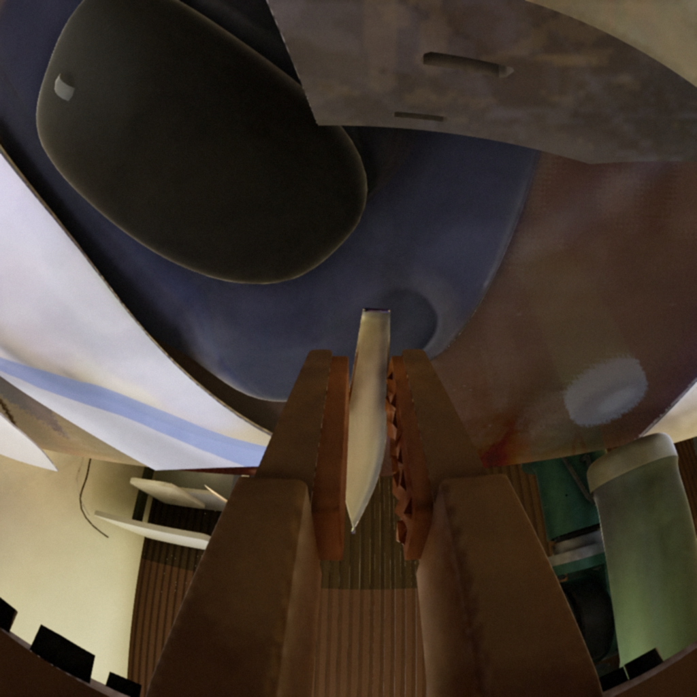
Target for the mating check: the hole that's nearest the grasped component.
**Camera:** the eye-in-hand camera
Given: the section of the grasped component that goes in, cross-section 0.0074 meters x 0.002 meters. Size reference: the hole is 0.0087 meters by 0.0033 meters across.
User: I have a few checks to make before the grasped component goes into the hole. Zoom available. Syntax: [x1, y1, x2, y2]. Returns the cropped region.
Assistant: [220, 50, 650, 480]
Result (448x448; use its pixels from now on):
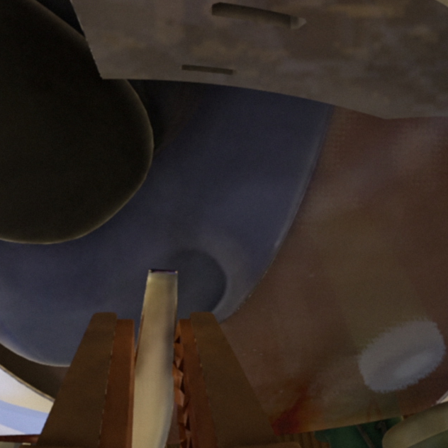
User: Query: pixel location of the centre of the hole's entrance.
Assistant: [209, 69]
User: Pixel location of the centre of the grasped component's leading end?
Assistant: [163, 271]
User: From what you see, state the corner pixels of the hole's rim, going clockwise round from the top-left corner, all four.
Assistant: [181, 64], [241, 70], [235, 75], [178, 69]
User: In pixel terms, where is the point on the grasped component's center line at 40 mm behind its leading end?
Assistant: [146, 436]
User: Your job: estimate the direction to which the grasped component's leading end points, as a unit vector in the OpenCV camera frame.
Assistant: [0.05, -0.86, -0.51]
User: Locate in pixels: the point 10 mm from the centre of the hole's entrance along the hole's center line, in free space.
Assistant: [208, 133]
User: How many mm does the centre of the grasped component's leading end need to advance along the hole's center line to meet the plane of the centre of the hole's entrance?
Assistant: 31.7 mm
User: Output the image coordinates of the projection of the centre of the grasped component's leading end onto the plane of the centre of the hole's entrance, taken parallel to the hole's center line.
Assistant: [170, 68]
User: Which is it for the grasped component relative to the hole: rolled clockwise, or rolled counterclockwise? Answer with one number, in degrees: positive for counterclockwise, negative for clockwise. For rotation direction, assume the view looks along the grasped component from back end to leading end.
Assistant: 1
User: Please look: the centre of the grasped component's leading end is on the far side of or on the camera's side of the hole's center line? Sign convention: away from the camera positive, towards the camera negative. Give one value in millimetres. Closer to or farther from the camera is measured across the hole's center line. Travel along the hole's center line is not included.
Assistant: 0.5
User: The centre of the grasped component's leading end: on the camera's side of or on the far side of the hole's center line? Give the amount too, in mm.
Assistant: far side, 0.5 mm
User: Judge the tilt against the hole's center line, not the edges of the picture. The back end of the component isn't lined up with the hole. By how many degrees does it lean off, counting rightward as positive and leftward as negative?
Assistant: -3°
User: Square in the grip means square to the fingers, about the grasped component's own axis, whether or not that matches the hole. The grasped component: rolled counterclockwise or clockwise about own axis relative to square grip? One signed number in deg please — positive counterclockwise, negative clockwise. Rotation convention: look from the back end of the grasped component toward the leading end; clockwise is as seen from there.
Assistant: 0
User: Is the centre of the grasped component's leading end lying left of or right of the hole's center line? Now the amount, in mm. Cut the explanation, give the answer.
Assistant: left, 5.8 mm
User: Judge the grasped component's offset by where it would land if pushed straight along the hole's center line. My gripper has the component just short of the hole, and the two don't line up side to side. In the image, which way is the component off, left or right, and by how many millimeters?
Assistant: Left, 5.8 mm
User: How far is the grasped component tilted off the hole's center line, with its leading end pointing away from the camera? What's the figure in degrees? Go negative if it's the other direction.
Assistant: -7
